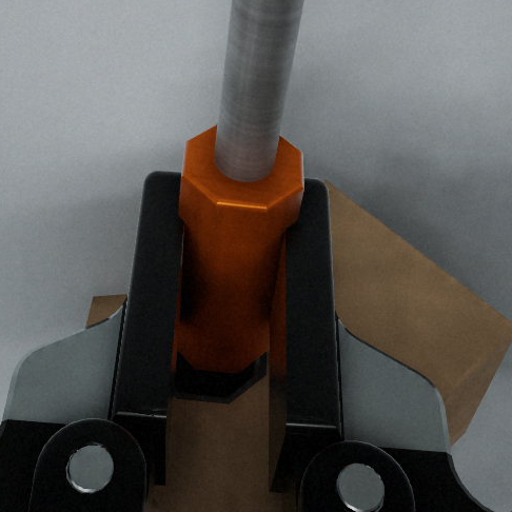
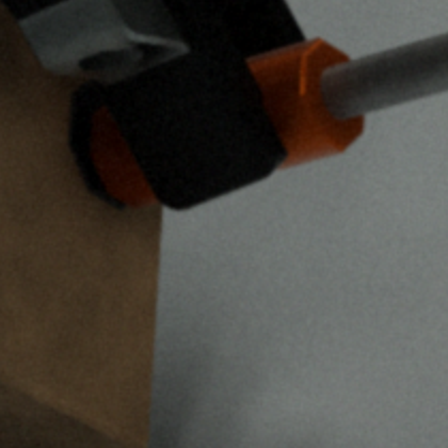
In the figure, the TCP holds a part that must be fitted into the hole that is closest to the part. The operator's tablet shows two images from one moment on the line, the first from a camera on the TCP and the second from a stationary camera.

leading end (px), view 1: (218, 330)
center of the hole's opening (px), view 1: (206, 347)
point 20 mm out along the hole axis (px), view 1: (216, 268)
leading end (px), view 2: (119, 154)
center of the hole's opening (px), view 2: (108, 142)
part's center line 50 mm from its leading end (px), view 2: (392, 77)
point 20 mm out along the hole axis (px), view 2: (216, 115)
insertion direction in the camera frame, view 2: [-0.81, 0.20, 0.55]
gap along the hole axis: 2 mm
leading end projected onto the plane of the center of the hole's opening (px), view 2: (107, 157)
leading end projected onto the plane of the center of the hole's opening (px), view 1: (217, 338)
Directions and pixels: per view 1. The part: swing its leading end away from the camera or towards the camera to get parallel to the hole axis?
towards
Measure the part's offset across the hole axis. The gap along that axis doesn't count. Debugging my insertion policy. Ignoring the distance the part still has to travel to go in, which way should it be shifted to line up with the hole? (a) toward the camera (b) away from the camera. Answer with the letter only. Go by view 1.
a
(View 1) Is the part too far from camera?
Yes
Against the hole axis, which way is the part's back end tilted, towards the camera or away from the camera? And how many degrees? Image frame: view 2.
towards, 1 degree
